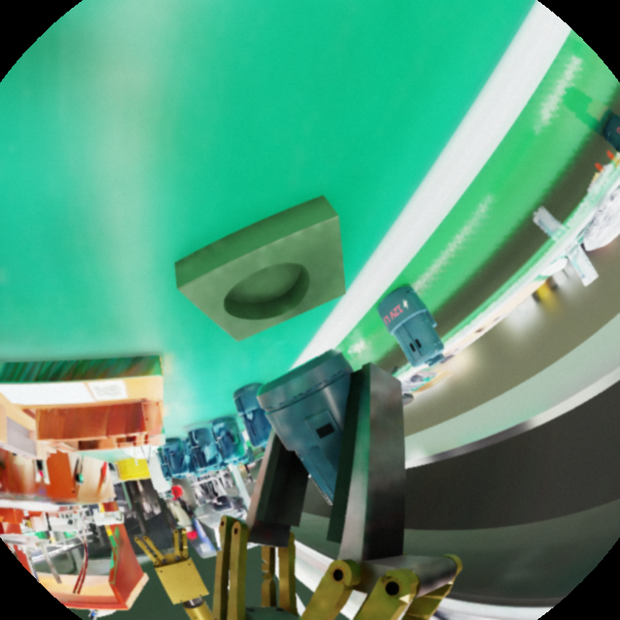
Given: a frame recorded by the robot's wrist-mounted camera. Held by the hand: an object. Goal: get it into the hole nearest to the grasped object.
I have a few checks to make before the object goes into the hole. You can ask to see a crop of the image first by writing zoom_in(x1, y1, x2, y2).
zoom_in(150, 200, 420, 470)
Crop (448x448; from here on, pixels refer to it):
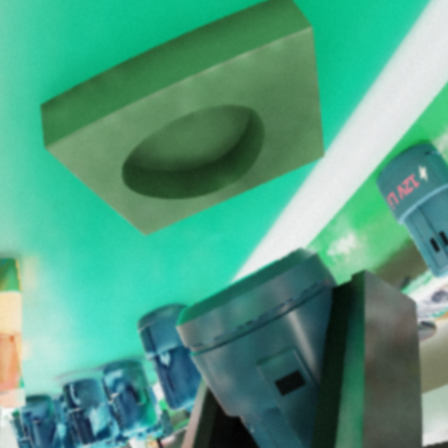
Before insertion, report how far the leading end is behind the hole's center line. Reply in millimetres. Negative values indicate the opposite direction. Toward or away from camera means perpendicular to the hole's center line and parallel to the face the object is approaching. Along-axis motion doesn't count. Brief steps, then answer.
Leading end at [242, 278], hole at [198, 159]
Gap along the axis ≈ 40.6 mm
Pushed straight in, it lands at [198, 164]
Its miss has a component of 4.8 px away from the viewer
Scale that way ≈ 1.72 px/mm
Offset = 4.8 / 1.72 = 2.8 mm
Answer: 2.8
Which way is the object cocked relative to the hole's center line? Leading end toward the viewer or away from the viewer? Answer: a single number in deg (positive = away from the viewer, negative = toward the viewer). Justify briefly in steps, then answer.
If it were straight, the object would be seen about 73° from end-on
It's seen about 91° from end-on
Its rear end leans 91 - 73 = 18° away from the viewer, so its leading end points toward the viewer
Answer: -18
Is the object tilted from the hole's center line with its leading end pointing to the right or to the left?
left
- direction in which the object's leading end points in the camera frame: [-0.48, -0.87, 0.15]
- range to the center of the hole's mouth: 13.9 cm
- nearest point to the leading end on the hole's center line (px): [243, 274]
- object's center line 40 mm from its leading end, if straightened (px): [298, 411]
